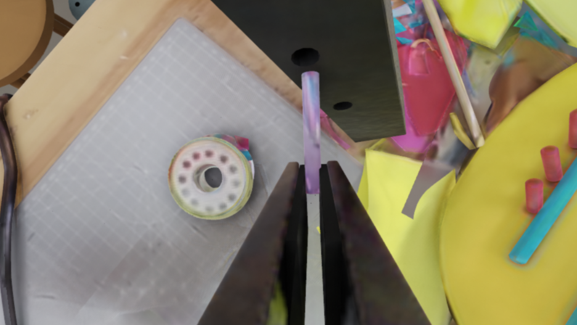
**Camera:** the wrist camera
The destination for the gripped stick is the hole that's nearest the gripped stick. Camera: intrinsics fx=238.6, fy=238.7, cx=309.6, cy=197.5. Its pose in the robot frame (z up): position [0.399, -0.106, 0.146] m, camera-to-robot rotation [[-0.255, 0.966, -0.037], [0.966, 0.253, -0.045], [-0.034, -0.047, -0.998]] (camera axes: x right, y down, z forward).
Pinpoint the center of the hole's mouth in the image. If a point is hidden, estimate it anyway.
[305, 57]
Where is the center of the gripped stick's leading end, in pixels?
[310, 73]
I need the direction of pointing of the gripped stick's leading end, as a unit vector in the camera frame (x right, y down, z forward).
[-0.03, -0.99, -0.14]
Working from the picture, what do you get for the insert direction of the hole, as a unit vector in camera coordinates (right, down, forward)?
[-0.04, -1.00, 0.05]
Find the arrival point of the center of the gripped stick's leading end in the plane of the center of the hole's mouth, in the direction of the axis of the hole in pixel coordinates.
[309, 64]
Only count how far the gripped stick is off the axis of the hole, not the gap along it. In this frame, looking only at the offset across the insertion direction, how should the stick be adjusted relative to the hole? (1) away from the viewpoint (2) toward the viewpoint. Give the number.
2
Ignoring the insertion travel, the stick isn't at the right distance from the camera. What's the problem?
It's too far from the camera.
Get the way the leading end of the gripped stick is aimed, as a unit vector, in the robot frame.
[-0.94, -0.27, 0.19]
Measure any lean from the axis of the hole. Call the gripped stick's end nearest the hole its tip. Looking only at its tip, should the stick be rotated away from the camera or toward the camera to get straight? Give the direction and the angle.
Away from the camera, 11°
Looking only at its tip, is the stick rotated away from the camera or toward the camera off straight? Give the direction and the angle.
Toward the camera, 11°
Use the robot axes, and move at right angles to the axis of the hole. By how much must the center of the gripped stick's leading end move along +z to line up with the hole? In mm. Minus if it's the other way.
4
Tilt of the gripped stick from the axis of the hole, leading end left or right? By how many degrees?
1° right
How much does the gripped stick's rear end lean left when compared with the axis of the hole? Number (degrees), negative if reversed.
1
